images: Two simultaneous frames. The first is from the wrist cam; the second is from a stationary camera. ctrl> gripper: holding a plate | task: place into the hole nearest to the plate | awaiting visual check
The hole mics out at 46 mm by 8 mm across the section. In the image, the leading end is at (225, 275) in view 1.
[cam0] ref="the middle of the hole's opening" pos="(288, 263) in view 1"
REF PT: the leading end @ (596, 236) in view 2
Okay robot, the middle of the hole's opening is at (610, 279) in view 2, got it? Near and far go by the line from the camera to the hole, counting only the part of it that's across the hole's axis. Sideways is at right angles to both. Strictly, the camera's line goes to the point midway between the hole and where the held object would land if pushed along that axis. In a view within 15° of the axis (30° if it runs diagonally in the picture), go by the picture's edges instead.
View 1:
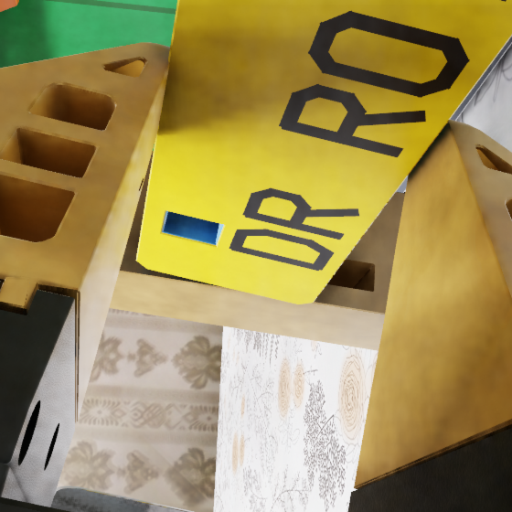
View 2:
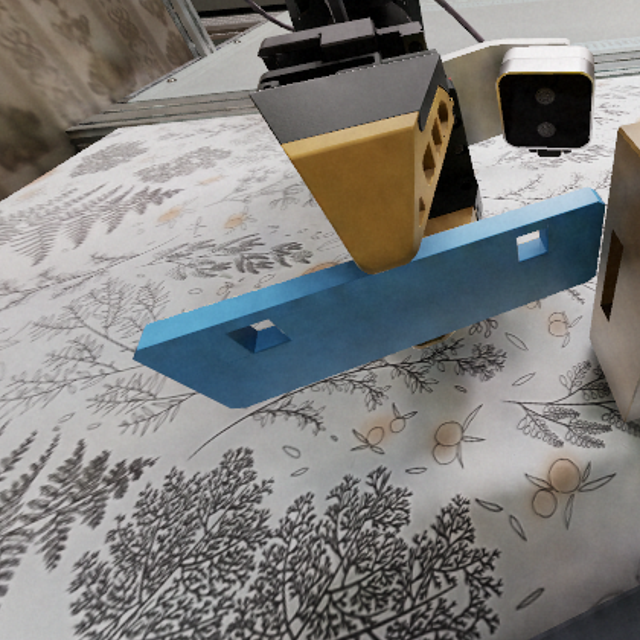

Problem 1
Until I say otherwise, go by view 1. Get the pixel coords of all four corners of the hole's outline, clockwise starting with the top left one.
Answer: (204, 235), (375, 264), (374, 291), (200, 263)
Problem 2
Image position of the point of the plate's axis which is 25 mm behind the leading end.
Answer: (246, 225)
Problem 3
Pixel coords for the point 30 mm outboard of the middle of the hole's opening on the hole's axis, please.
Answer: (318, 212)
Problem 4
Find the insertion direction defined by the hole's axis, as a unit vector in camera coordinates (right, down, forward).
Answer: [-0.10, 0.38, 0.92]
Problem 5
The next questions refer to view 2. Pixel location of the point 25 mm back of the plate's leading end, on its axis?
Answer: (527, 259)
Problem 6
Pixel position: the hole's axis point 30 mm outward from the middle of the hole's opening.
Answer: (529, 301)
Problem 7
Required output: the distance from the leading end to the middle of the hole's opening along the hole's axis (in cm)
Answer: 0.4
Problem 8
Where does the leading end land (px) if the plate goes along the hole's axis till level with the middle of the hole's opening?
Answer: (606, 233)
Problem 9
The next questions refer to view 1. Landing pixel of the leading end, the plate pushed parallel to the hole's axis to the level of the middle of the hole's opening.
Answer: (223, 280)
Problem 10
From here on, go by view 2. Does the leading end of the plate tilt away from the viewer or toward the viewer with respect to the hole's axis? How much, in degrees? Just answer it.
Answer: 0.7° away
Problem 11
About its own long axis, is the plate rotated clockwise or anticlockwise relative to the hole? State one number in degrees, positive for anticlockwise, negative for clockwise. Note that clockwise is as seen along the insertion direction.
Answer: -3.5
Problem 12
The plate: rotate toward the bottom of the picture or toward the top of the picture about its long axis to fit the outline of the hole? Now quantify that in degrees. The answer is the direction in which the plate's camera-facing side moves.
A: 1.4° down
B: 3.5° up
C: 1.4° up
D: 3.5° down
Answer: B
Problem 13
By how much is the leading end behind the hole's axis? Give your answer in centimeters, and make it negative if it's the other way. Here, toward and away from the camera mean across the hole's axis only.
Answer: -0.9
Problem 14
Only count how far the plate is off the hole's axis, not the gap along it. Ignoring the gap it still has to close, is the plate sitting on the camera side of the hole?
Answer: Yes
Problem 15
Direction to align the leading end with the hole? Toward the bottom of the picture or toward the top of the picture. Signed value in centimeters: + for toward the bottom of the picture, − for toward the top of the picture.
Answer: 1.6
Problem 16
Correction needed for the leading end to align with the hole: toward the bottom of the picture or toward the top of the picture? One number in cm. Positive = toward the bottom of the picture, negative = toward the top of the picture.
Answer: 1.6
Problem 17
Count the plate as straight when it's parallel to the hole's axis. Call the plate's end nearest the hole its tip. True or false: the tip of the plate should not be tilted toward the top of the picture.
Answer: True
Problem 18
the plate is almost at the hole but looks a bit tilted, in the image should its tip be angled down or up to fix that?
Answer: its tip should be angled down.
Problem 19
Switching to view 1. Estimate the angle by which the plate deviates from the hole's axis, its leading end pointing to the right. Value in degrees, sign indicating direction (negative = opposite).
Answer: -0.7
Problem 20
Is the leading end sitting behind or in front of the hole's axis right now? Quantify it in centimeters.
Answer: 1.2 cm in front
